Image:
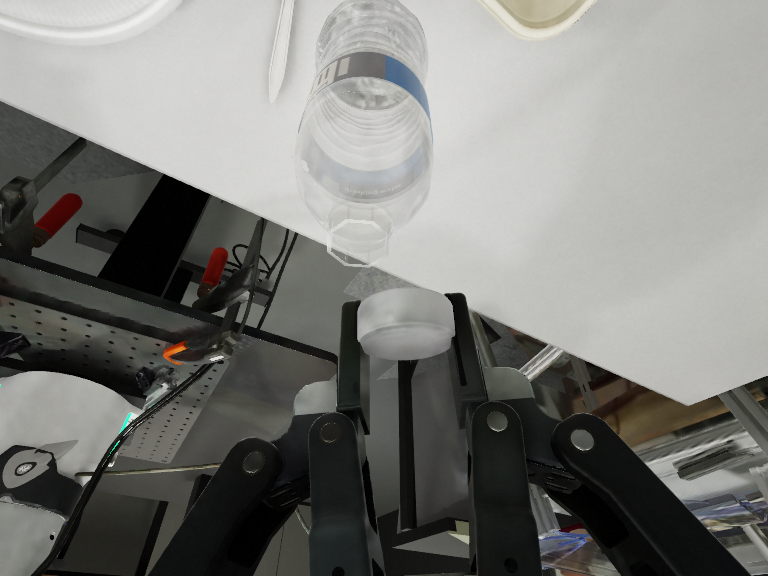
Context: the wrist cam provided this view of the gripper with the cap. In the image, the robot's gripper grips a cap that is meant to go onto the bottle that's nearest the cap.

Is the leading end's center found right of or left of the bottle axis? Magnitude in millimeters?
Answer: 15.7 mm right
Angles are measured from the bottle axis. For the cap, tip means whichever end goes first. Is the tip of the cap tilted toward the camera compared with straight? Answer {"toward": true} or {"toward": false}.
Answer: {"toward": true}
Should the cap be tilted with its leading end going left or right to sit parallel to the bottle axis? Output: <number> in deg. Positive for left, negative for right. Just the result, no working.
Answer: -2.3
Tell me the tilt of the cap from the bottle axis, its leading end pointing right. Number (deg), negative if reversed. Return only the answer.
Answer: -2.3
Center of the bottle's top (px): x=359, y=244
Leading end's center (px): x=404, y=308
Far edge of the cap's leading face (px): x=401, y=328
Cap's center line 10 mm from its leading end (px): x=406, y=338
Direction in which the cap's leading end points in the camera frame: [-0.03, -0.87, 0.49]
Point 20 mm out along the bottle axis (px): x=356, y=286
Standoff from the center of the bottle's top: 29.0 mm
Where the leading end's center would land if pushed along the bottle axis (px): x=402, y=246
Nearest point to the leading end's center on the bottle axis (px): x=354, y=307
